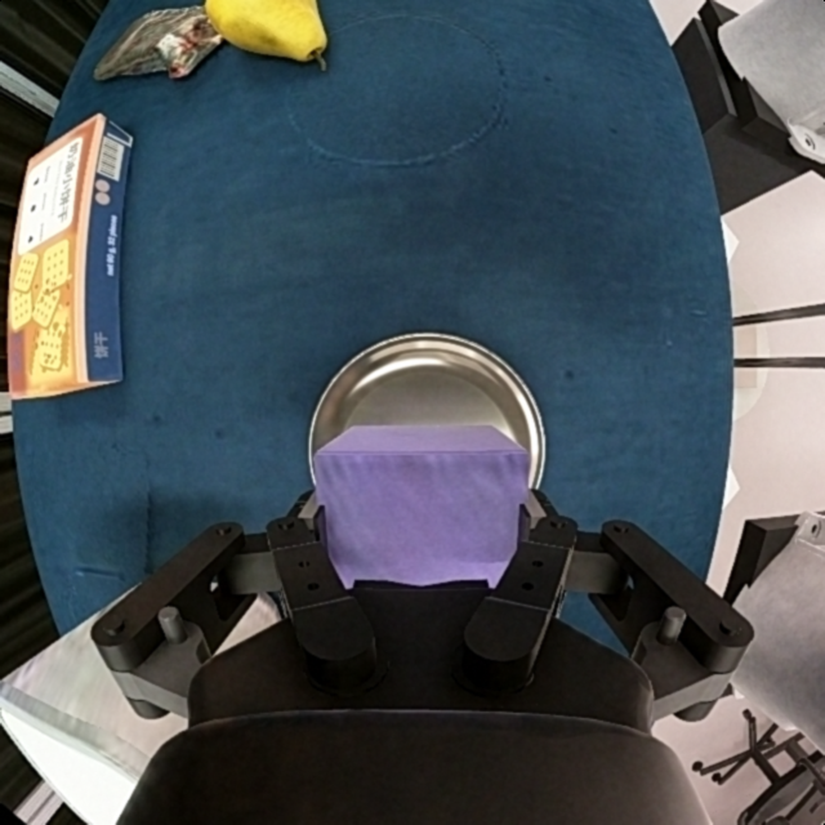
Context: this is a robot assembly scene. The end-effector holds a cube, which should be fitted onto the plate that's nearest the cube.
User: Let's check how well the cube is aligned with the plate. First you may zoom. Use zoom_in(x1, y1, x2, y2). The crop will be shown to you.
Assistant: zoom_in(260, 240, 640, 620)
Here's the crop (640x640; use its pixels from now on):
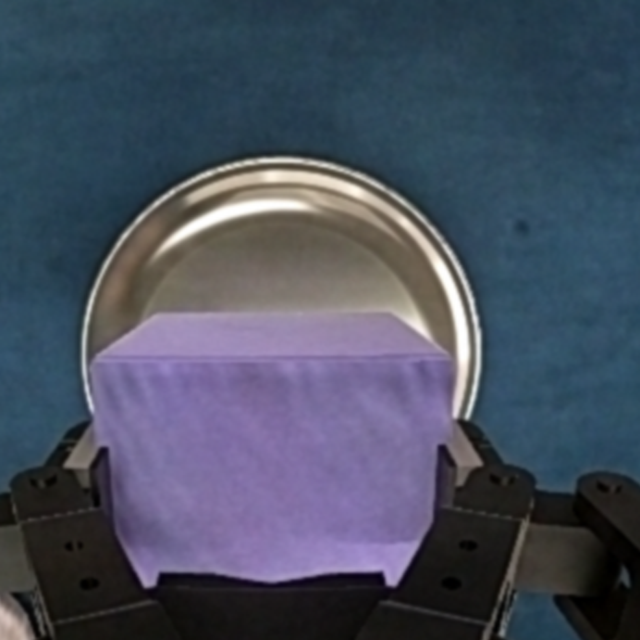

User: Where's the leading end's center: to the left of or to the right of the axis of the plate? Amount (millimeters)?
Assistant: Left, 2 mm

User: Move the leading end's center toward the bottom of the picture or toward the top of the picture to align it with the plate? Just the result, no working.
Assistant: Up

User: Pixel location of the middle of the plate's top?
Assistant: [281, 371]

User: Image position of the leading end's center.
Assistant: [275, 433]

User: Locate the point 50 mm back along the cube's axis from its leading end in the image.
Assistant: [275, 497]

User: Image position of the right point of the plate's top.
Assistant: [448, 370]

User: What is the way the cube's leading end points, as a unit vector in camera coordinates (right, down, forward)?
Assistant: [0.02, -0.09, 1.00]

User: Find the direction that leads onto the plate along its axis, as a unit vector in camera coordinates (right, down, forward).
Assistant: [0.03, -0.09, 1.00]

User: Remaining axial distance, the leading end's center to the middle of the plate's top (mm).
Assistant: Can't tell exactly when looking along the axis: roughly 7 to 30 mm. A side view would settle it.

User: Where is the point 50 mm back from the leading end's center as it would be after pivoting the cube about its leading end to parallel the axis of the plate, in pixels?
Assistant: [274, 498]
